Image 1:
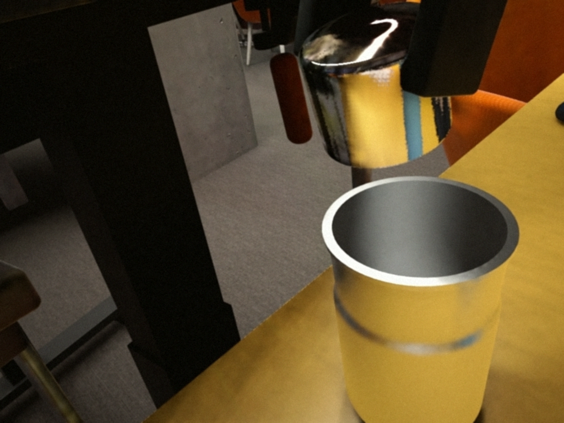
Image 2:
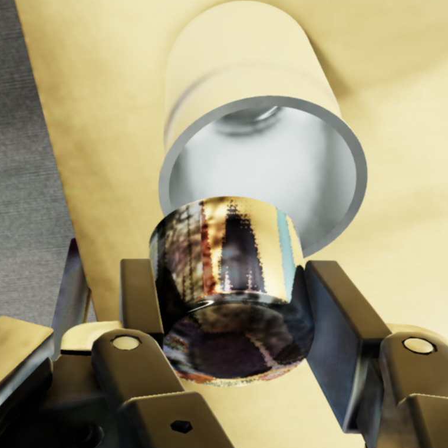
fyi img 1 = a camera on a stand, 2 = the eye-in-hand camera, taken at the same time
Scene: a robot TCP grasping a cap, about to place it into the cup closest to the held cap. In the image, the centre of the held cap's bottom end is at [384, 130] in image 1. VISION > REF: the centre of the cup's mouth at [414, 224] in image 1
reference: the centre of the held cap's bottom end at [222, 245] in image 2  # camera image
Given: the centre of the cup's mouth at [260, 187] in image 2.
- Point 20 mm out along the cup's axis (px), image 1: [416, 167]
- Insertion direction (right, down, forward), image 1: [0.14, 0.83, 0.54]
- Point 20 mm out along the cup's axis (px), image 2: [268, 229]
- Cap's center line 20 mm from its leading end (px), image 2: [228, 310]
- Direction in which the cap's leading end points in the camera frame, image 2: [0.05, -0.74, 0.67]
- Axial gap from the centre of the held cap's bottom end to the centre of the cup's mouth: 28 mm
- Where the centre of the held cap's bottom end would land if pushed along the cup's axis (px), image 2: [216, 185]
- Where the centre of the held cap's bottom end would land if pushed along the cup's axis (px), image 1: [386, 209]
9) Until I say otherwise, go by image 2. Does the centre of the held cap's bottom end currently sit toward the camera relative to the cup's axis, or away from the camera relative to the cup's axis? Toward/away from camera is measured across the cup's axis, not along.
Toward
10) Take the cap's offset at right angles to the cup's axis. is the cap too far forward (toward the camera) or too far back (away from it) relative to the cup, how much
too far forward, 3 mm
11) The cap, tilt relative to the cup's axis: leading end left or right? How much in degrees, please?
Right, 1 degree
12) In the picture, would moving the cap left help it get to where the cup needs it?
No
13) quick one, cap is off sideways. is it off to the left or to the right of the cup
to the left
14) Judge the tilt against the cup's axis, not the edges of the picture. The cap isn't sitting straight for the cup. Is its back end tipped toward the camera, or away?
Away
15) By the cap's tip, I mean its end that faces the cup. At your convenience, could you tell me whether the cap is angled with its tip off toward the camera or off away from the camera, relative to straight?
Toward
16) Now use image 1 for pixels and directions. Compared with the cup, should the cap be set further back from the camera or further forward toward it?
Further forward
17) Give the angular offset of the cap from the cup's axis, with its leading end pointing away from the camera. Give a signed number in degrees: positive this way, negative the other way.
9
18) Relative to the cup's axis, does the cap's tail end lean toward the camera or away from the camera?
Toward
